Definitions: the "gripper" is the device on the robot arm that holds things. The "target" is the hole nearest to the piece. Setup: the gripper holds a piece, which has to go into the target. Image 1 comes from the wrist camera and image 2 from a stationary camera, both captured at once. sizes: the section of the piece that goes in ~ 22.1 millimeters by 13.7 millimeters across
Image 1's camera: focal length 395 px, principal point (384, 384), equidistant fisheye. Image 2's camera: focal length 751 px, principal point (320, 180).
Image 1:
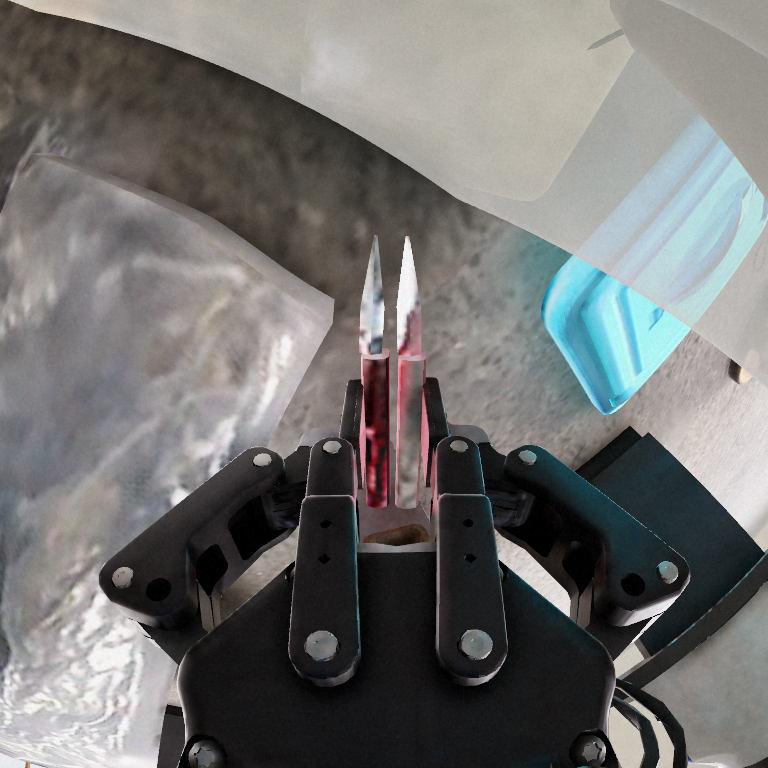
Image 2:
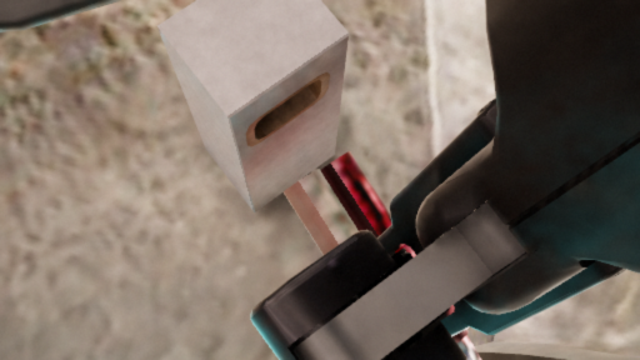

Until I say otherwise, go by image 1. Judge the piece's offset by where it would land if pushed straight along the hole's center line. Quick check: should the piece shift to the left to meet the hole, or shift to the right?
It should shift to the right.

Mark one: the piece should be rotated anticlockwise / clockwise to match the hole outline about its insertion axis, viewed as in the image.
anticlockwise

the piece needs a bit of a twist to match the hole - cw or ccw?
ccw

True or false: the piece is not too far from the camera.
False

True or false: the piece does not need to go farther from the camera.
True

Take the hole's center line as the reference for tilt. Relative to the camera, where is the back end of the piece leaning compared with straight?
Away from the camera

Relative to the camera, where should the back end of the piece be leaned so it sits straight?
Toward the camera

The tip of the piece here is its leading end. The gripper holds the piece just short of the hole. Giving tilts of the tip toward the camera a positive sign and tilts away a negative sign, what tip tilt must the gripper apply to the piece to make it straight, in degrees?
-12°
